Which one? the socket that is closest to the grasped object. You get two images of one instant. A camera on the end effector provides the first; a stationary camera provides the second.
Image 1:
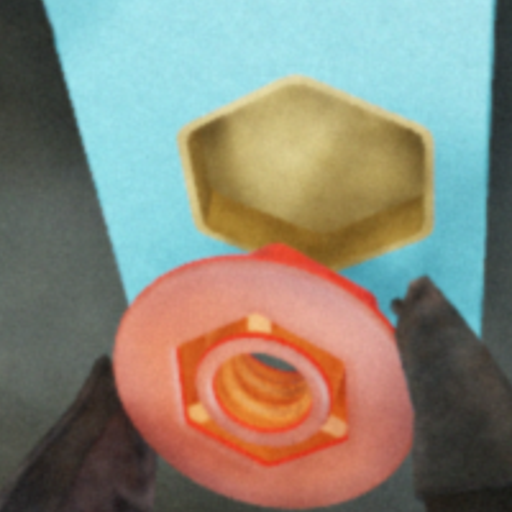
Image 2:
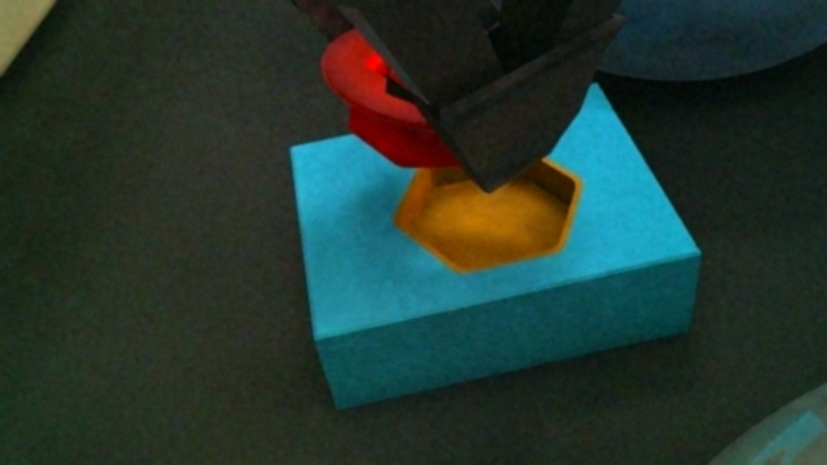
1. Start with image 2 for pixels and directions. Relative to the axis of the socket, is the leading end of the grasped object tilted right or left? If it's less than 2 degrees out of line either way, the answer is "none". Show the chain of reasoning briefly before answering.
Leading end at (427, 130)
10 mm back along its center line: (434, 77)
If it were straight, that would be at (420, 81)
The difference has a component of 14.1 px right
At about 6.11 px/mm, that's 14.1 / 6.11 = 2.3 mm
Its back end leans asin(2.3 / 10) = 13° that way, so its leading end points left
Final answer: Left
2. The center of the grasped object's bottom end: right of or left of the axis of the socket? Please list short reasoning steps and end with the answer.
Leading end at (427, 130), socket at (488, 201)
Gap along the axis ≈ 17.5 mm
Pushed straight in, it lands at (437, 204)
Its miss has a component of 50.9 px left
Scale that way ≈ 5.41 px/mm
Offset = 50.9 / 5.41 = 9.4 mm
Final answer: Left
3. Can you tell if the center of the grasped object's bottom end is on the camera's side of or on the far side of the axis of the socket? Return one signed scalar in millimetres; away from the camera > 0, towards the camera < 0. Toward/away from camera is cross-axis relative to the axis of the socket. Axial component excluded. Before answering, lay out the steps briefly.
Image 2: leading end at (427, 130), socket at (488, 201)
Image 1: leading end at (284, 332), socket at (307, 184)
Let g be the gap along the axis, d the offset away from image 2's camera, and s the offset to the right in image 2
s ≈ -9.4 mm
In image 2 it looks 13.0 mm out along the axis: 0.73 g + 0.68 d + 0.03 s = 13.0
In image 1 it looks -0.3 mm across the axis (right is positive): -1.0 d - 0.03 s = -0.3
Solving: g = 17.7 mm, d = 0.6 mm
Final answer: 0.6
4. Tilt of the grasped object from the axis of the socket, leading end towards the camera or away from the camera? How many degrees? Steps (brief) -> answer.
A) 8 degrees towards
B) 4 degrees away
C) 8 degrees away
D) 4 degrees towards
If it were straight, the grasped object would be seen about 52° from end-on
It's seen about 60° from end-on
Its back end leans 60 - 52 = 8° away from the camera, so its leading end points towards the camera
Final answer: A
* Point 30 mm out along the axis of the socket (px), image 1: (281, 367)
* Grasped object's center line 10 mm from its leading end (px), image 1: (266, 382)
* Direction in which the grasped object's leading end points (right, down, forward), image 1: [0.22, -0.50, 0.84]
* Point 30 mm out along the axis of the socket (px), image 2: (477, 63)
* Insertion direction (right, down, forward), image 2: [0.12, 0.71, 0.70]
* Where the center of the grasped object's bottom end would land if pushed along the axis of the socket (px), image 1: (298, 233)
